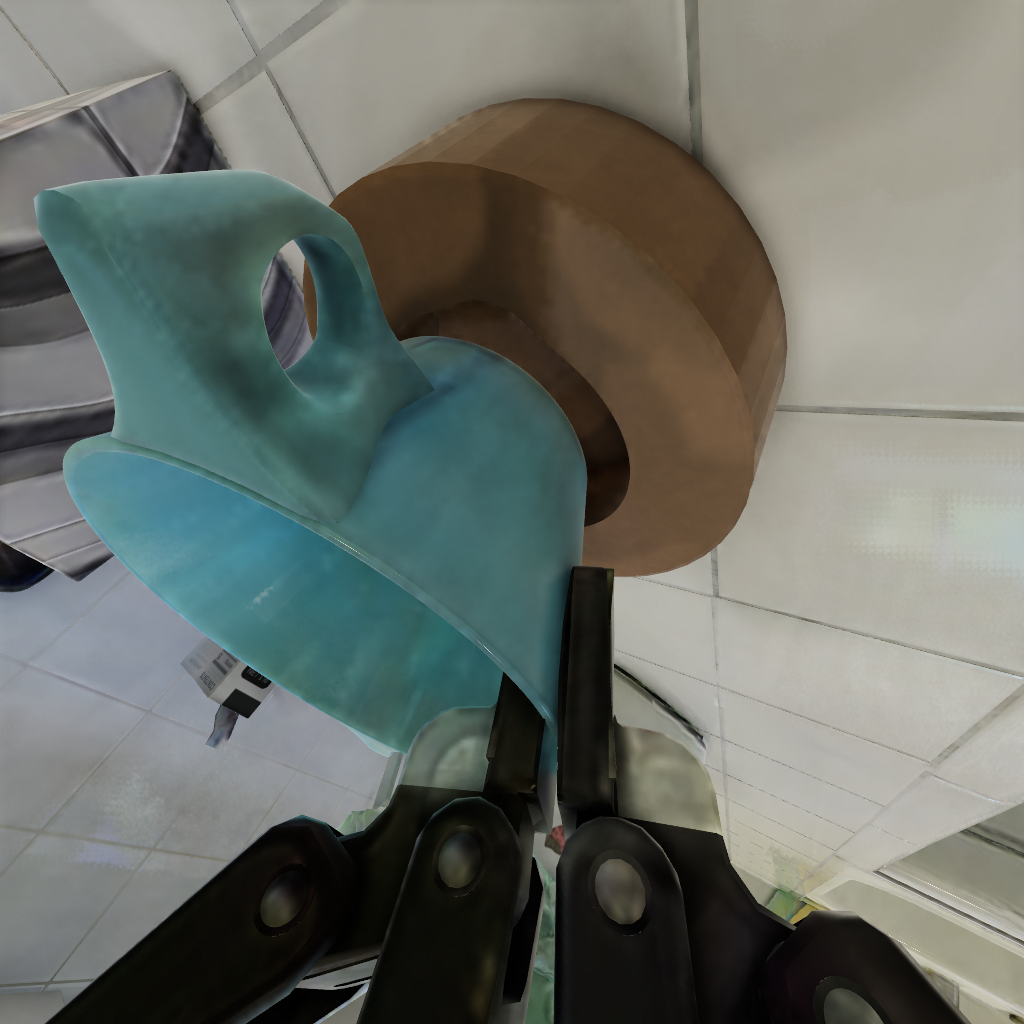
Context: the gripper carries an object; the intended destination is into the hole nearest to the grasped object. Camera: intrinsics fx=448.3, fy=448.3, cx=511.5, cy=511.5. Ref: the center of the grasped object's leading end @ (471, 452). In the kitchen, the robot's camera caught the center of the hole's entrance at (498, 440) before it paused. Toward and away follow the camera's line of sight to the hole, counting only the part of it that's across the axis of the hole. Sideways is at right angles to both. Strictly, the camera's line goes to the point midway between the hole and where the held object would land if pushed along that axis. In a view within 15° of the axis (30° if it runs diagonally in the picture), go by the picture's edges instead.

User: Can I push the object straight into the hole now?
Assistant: Not yet. Swing the object's rear end 11° farther from the camera, pivoting on its leading end. Shift the object 4.2 mm right and 5.2 mm farther from the camera. Then push it straight in.
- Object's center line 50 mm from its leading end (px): (364, 591)
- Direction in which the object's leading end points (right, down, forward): [0.39, -0.67, 0.63]
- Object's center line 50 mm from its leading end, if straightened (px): (357, 601)
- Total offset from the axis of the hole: 6.6 mm
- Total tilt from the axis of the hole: 11°
